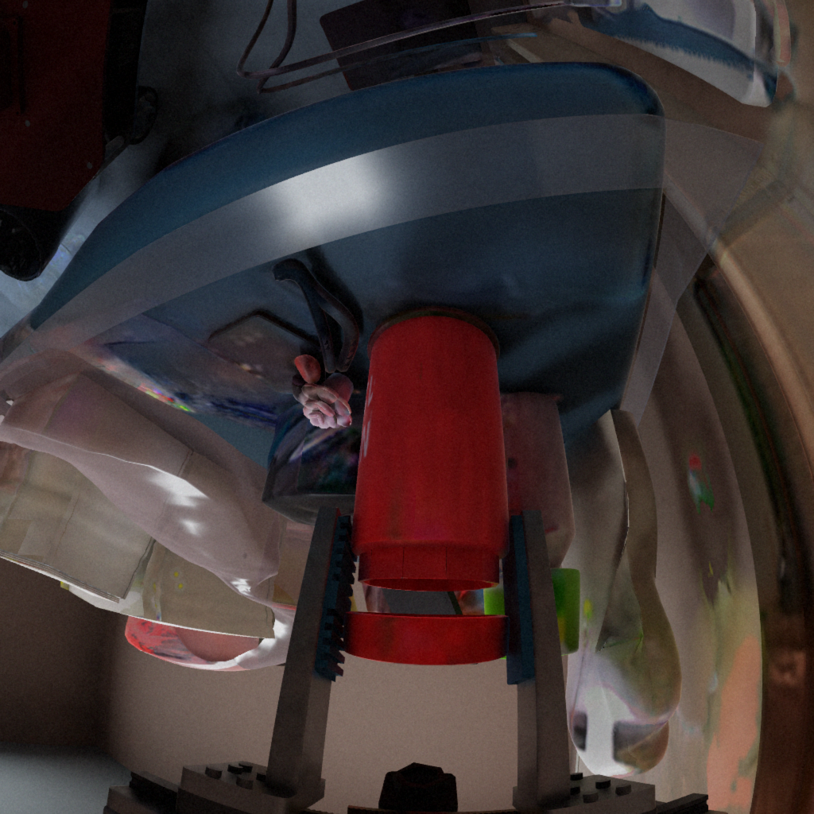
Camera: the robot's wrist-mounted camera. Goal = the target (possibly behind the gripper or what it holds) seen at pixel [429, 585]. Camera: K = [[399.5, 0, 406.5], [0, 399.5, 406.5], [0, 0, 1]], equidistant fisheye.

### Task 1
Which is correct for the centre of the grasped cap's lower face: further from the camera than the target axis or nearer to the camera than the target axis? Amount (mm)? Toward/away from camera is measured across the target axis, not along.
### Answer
Can't tell exactly from this view: probably between 6.0 mm nearer and 8.0 mm further. A closer look or another angle would help.

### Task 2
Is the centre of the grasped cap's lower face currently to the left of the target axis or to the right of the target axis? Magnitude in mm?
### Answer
left, 0.3 mm

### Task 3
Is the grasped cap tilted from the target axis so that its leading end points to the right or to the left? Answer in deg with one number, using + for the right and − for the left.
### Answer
-0.1

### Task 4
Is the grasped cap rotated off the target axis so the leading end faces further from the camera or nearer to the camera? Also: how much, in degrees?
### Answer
nearer, 2.4°

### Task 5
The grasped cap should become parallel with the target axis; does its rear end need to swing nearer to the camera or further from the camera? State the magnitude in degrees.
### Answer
nearer, 2.4°

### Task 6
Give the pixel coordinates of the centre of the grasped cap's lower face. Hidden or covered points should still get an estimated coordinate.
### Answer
[426, 615]

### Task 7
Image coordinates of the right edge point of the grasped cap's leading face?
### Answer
[508, 614]

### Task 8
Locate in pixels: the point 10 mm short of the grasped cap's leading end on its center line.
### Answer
[425, 648]

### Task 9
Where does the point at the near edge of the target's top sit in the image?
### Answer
[429, 577]

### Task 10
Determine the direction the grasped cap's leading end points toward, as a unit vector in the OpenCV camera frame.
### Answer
[0.04, -0.88, 0.48]

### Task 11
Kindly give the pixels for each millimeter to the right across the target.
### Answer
3.4

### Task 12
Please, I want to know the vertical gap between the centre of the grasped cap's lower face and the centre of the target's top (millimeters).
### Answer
9.0 mm

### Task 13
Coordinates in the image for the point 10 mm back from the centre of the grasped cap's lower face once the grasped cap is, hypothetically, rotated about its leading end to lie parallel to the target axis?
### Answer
[425, 648]

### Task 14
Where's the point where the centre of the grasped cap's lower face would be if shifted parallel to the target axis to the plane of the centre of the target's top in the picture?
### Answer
[427, 585]
